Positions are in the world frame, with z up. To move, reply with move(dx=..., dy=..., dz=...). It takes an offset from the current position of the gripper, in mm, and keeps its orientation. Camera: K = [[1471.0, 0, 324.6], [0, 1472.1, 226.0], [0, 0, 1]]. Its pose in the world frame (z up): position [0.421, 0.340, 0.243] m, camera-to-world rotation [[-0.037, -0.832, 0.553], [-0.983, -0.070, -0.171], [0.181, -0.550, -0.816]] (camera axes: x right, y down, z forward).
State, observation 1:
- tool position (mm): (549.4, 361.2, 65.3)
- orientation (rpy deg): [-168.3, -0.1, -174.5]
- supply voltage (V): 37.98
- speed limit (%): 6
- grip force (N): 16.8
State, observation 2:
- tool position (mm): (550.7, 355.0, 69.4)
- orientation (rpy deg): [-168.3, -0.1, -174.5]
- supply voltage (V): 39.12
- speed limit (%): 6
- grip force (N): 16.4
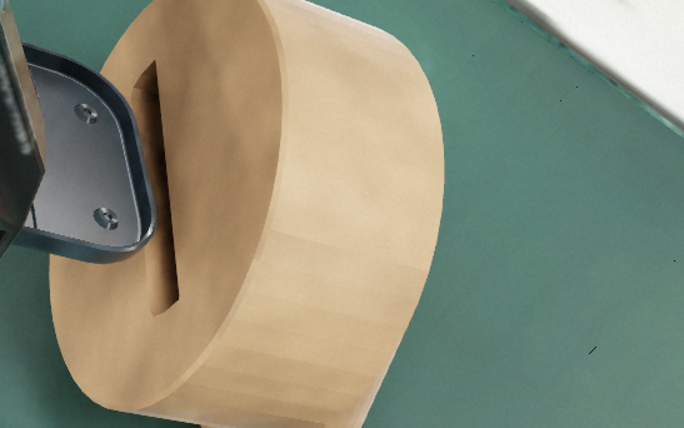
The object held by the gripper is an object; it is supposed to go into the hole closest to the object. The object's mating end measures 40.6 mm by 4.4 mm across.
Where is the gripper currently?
(550.7, 355.0, 69.4)
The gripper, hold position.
move(dx=0.0, dy=0.0, dz=0.0)
